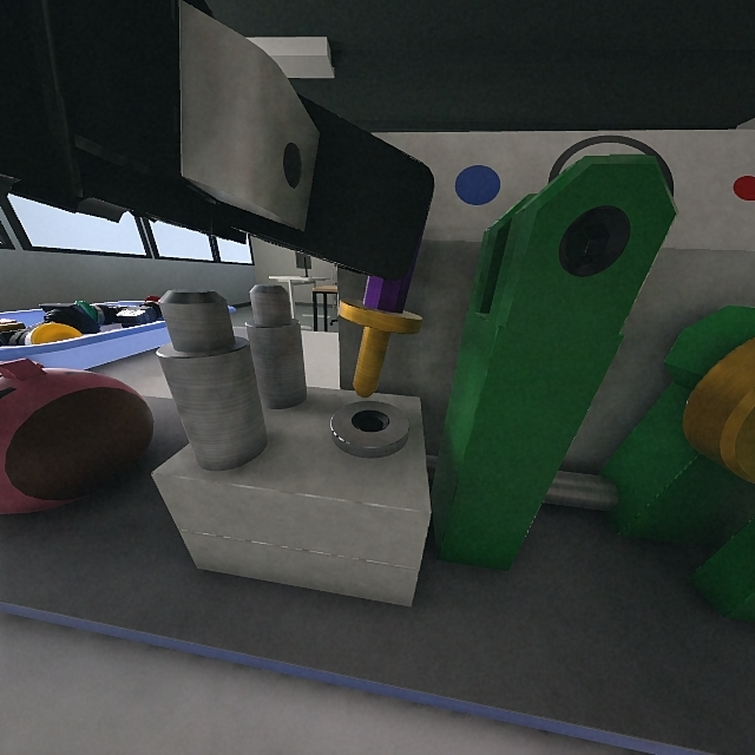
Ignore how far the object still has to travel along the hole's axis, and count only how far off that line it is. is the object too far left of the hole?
yes

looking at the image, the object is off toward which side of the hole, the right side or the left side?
the left side

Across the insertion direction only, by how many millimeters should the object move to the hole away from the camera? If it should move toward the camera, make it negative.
-4 mm

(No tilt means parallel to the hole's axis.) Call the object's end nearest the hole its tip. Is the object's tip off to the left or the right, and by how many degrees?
The left, 10°

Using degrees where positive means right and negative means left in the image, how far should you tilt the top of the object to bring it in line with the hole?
-10°

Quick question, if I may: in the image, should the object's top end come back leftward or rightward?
It should come back 10° leftward.
